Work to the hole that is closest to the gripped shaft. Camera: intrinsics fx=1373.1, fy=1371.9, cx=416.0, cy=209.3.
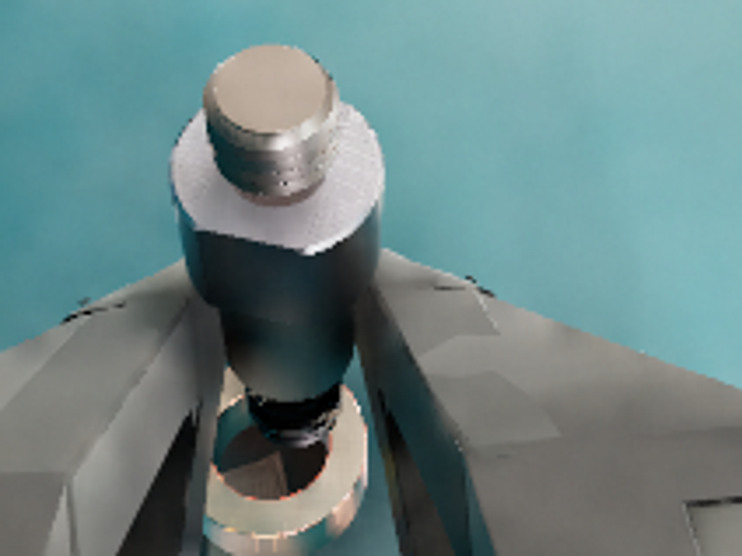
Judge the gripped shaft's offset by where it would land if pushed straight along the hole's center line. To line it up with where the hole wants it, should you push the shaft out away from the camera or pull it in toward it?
Pull in

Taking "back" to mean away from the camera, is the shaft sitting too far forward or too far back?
too far back

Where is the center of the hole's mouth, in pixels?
(270, 443)

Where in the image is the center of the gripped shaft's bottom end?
(296, 409)

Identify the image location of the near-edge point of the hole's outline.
(277, 499)

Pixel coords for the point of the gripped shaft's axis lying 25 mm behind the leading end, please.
(289, 317)

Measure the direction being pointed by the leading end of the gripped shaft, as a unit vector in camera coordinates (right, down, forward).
[-0.04, 0.53, 0.84]

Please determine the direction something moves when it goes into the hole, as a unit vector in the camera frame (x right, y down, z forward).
[-0.03, 0.53, 0.84]

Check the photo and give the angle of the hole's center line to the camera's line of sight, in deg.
23.0

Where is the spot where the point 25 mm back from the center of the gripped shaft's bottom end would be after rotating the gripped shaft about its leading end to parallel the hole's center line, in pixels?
(287, 317)

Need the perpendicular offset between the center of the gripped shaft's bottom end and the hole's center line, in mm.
4.1
